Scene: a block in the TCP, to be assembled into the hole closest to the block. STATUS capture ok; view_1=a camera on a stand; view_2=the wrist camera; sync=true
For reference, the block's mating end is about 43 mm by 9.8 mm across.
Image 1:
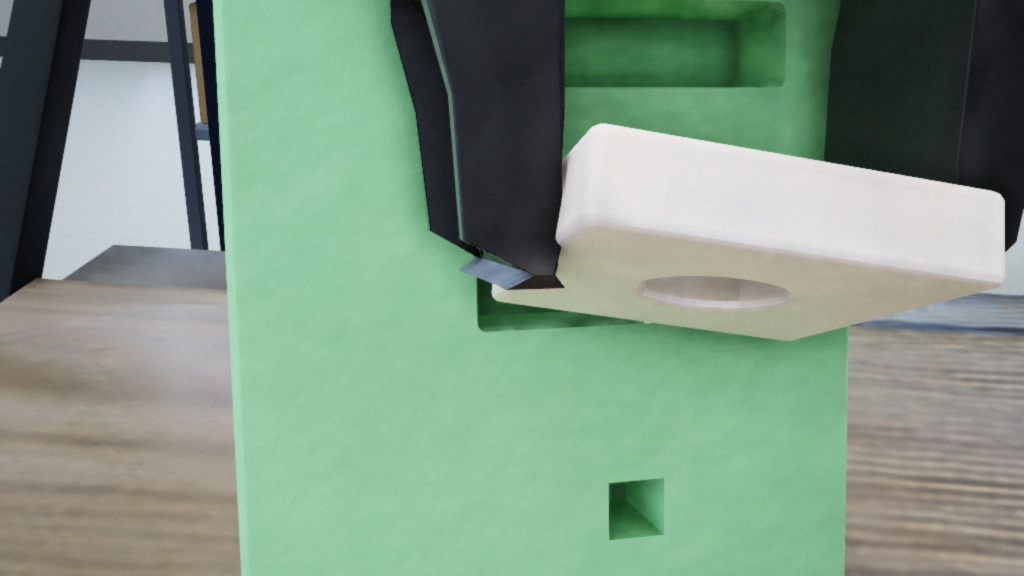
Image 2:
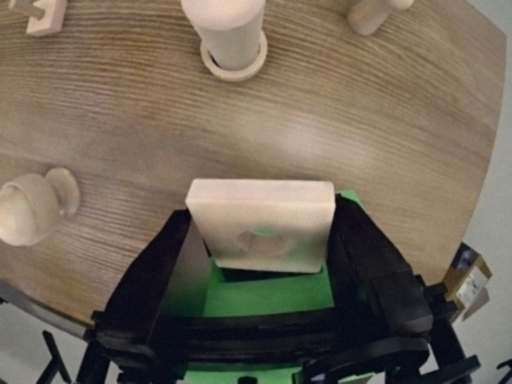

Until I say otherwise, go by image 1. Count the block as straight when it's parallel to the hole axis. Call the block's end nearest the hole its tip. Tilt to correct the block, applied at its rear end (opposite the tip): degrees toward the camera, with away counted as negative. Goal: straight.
-4°

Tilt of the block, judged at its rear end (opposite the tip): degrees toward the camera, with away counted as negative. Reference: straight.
4°

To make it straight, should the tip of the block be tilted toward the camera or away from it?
The tip should be tilted 4° toward the camera.

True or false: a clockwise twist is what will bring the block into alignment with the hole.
False

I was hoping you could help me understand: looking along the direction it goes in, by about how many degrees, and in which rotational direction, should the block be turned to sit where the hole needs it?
10° counterclockwise

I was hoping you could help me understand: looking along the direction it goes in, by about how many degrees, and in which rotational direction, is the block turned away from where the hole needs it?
10° clockwise

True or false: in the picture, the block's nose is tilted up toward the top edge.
False

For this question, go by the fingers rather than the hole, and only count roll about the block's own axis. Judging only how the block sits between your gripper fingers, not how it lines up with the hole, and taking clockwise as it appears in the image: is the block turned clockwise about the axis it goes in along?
Yes
